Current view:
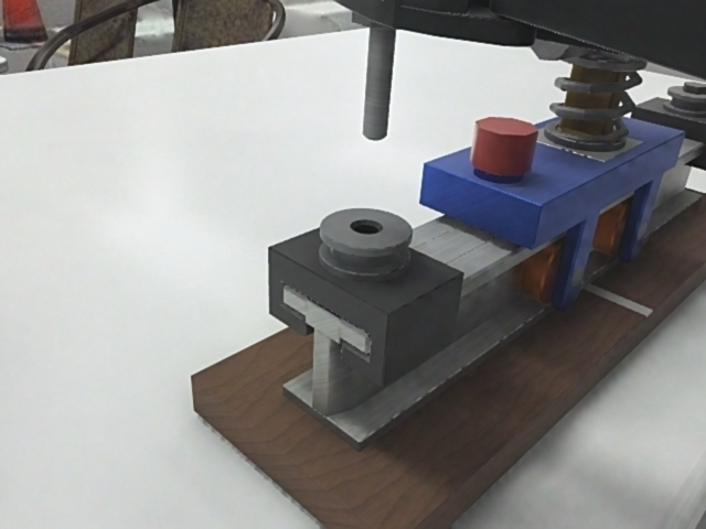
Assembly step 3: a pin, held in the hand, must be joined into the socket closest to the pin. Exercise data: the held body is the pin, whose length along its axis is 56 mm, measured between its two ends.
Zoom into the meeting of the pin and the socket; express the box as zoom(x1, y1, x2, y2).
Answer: zoom(220, 60, 490, 330)
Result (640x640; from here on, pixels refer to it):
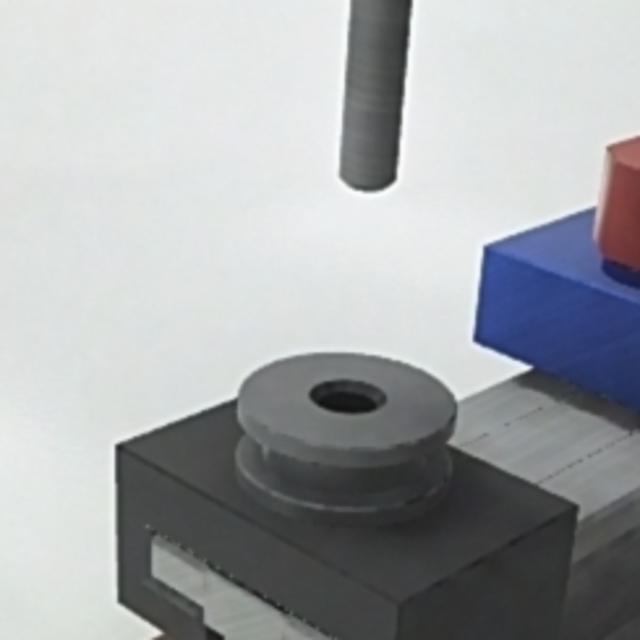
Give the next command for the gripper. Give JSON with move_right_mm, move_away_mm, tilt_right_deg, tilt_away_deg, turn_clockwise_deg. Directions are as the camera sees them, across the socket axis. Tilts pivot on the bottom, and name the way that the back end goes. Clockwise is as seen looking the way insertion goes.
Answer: {"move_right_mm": -0.4, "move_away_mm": 0.3, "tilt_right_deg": 0, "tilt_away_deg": 0, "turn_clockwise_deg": 0}
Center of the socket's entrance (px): (348,396)
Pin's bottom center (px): (366,185)
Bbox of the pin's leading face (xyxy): [337, 176, 396, 195]
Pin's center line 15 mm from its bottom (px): (378,35)
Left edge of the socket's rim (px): (314,394)
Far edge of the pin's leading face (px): (367,176)
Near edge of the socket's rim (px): (346,411)
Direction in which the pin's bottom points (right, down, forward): [-0.06, 0.87, 0.49]
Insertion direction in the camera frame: [-0.05, 0.87, 0.49]
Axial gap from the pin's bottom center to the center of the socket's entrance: 23.9 mm
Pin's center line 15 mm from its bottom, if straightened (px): (377,35)
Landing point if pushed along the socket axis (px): (351,398)
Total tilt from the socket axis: 0.4°
